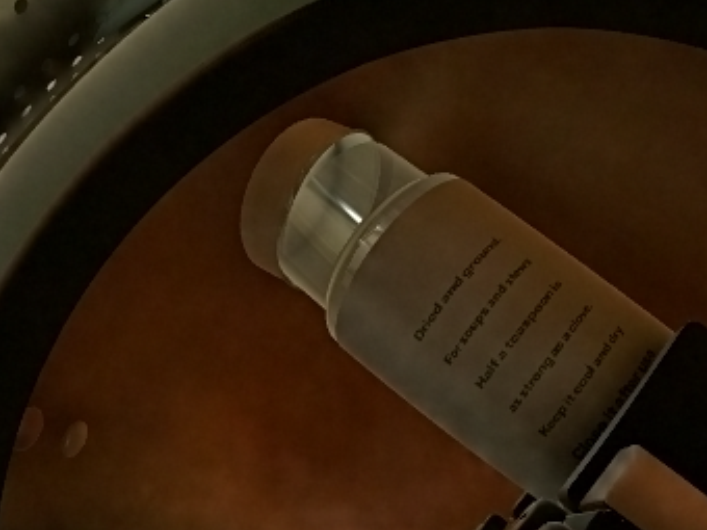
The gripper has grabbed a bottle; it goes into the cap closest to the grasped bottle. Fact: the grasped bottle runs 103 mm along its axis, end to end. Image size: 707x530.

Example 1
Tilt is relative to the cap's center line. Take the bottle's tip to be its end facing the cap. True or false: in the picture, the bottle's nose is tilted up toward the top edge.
True
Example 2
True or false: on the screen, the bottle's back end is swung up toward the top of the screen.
False
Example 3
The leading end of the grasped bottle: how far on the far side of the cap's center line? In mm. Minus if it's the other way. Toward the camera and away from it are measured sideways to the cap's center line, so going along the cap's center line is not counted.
-6.8
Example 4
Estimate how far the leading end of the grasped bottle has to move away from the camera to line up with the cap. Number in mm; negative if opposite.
6.8
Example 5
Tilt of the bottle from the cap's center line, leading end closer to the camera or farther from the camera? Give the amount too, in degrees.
2.0° farther
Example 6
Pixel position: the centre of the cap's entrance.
(334, 211)
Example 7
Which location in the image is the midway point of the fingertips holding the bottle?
(675, 393)
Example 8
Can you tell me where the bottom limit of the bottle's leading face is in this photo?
(295, 279)
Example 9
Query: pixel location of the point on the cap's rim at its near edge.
(294, 194)
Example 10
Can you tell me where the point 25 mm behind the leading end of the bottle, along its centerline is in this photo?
(421, 277)
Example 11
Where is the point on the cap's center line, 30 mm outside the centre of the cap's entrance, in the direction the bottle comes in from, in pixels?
(443, 260)
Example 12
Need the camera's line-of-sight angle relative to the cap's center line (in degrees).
62.5
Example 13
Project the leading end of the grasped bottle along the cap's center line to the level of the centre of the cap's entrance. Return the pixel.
(322, 205)
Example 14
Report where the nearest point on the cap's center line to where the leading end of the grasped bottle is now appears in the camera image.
(350, 218)
